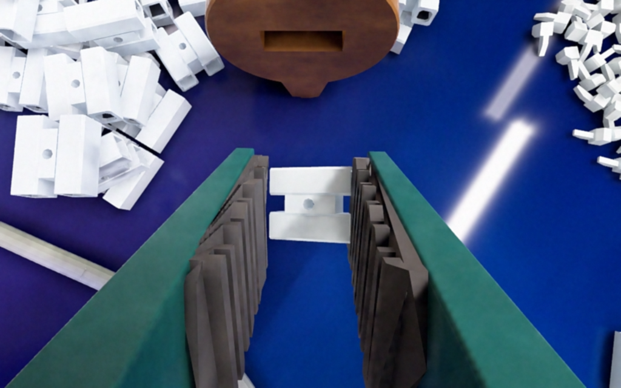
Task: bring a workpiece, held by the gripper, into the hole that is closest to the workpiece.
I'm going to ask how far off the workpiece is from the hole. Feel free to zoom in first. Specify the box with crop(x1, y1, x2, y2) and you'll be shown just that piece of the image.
crop(180, 10, 510, 340)
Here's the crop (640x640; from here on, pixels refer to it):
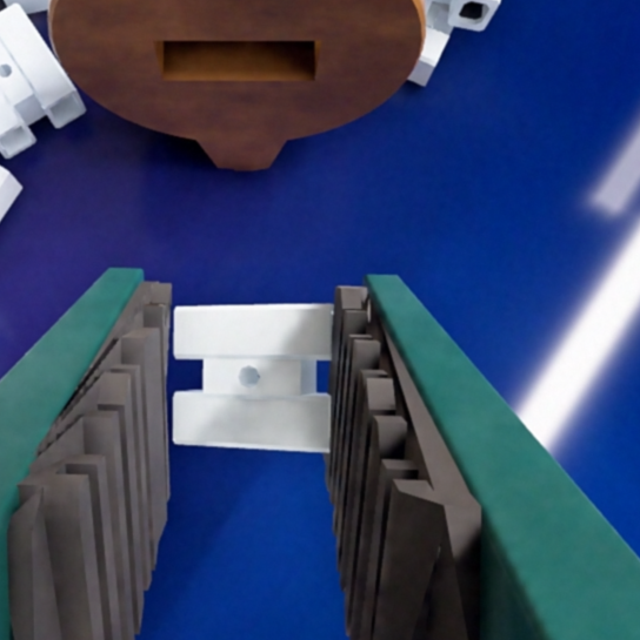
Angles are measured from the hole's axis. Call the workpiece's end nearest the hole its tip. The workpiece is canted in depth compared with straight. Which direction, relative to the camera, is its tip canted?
Toward the camera
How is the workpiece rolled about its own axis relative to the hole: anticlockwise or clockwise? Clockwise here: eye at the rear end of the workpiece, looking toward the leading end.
Anticlockwise
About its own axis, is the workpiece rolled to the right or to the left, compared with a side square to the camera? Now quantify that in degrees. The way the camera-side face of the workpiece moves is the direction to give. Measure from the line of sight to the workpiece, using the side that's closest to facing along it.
19.3 degrees left
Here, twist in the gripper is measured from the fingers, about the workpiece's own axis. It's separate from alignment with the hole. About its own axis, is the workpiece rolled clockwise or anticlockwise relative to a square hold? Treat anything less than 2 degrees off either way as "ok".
Anticlockwise
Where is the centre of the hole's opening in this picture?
(238, 61)
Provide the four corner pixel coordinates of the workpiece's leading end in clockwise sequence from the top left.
(174, 306), (329, 303), (344, 308), (199, 310)
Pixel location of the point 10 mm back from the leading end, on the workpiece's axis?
(258, 386)
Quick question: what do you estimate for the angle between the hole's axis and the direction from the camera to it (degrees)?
57.9
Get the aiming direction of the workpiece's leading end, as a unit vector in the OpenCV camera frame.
[0.01, -1.00, 0.00]
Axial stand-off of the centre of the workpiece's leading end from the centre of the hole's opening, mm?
33.4 mm
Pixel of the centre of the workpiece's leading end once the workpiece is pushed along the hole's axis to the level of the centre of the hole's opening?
(260, 61)
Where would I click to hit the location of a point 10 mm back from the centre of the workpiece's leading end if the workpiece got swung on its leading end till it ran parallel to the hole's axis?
(259, 386)
